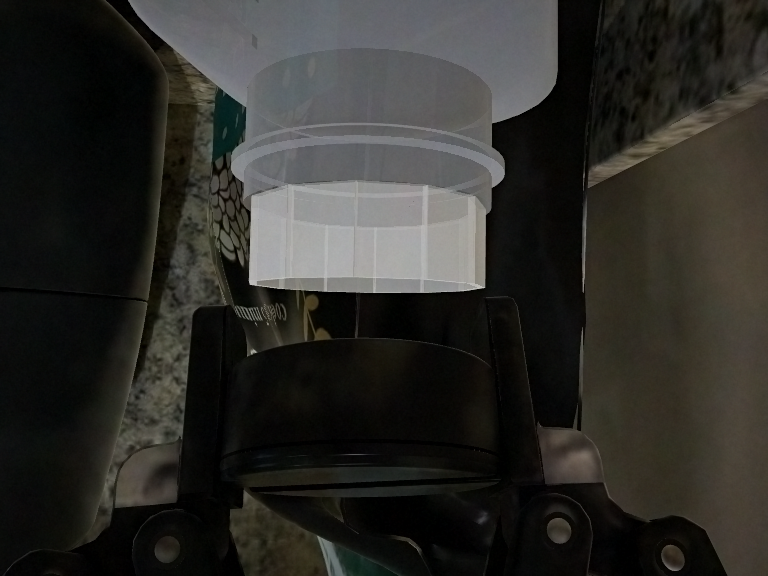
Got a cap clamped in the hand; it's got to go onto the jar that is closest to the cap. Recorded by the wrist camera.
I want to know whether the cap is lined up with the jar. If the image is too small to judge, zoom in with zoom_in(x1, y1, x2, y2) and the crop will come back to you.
zoom_in(150, 116, 610, 576)
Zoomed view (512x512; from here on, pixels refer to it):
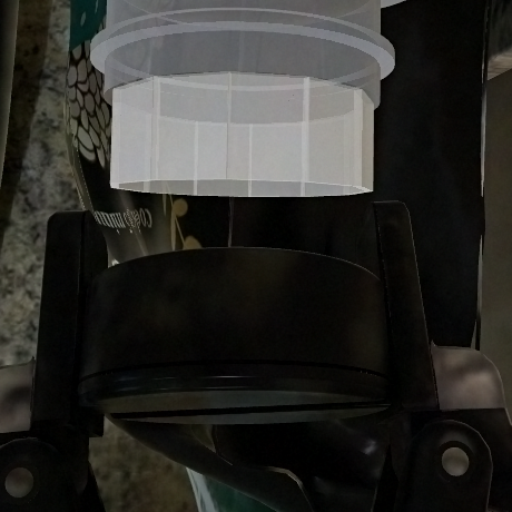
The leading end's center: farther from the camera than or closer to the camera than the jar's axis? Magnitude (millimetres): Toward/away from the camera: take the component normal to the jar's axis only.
Can't tell exactly from this view: probably between 6.0 mm closer and 7.0 mm farther. A closer look or another angle would help.
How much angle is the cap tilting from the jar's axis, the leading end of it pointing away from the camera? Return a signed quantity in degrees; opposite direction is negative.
21
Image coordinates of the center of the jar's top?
(240, 189)
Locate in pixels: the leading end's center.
(236, 293)
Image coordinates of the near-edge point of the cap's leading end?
(236, 244)
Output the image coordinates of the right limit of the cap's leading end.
(381, 293)
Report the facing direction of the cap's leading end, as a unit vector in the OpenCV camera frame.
[-0.01, -0.91, 0.41]
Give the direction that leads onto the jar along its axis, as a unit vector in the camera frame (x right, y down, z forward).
[0.02, -1.00, 0.06]
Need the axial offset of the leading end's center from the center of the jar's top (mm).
18.9 mm
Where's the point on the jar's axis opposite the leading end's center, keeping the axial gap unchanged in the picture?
(239, 295)
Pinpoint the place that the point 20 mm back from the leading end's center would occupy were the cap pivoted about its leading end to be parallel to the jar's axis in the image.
(234, 405)
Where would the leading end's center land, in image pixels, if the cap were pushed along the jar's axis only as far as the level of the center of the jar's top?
(238, 190)
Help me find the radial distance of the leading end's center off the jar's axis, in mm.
3.2 mm
